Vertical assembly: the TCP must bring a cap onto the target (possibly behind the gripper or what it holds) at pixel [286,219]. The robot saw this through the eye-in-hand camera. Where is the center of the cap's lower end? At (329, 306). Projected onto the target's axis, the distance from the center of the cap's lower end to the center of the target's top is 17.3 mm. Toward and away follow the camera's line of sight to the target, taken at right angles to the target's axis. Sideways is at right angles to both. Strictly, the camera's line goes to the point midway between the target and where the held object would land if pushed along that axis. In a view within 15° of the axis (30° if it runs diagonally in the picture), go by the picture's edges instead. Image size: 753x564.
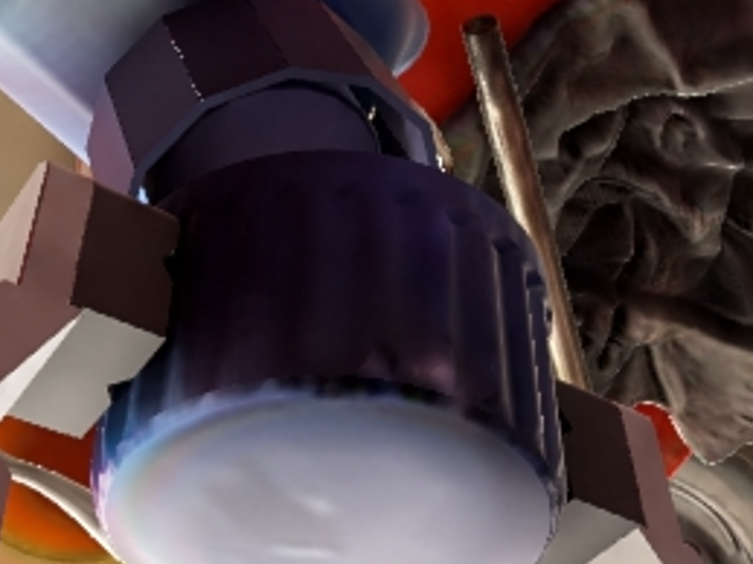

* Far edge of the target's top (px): (343, 333)
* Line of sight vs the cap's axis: 51°
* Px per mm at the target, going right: 8.1
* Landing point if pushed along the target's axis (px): (286, 219)
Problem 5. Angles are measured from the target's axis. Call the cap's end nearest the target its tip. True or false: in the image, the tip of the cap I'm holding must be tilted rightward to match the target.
False
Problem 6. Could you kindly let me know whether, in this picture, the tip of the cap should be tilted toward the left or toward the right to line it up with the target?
The tip should be tilted toward the left.
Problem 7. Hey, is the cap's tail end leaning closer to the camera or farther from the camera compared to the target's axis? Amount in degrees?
Farther, 4°
